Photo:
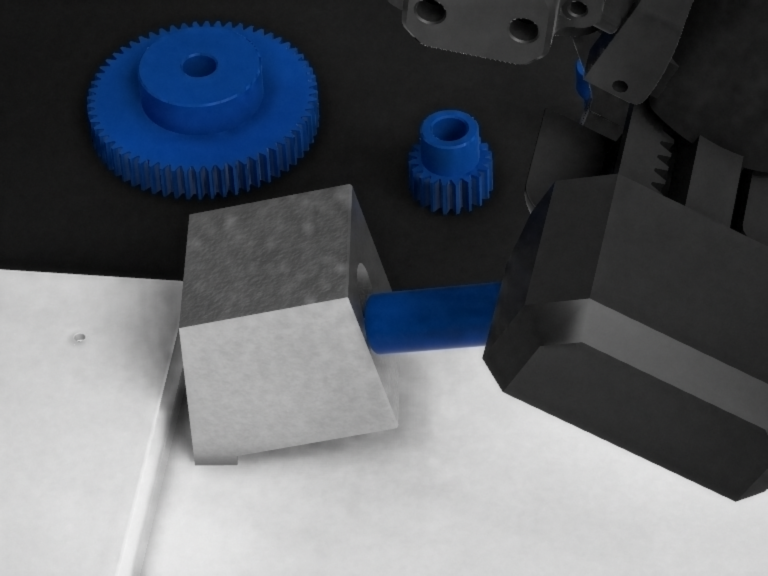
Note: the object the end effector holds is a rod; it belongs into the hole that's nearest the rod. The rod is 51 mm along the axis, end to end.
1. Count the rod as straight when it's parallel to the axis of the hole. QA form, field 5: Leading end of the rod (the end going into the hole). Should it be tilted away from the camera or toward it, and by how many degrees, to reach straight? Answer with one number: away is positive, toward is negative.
-11°

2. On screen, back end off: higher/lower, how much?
Lower, 5°

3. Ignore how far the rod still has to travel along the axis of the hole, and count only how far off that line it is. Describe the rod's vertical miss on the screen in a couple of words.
Too far down

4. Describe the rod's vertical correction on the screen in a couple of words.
Move it up

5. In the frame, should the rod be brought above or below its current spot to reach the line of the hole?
Above

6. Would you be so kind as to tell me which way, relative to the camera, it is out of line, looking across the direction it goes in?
Toward the camera

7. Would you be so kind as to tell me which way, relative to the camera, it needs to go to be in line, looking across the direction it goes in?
Away from the camera

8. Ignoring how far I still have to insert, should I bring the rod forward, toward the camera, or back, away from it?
I should bring it back.
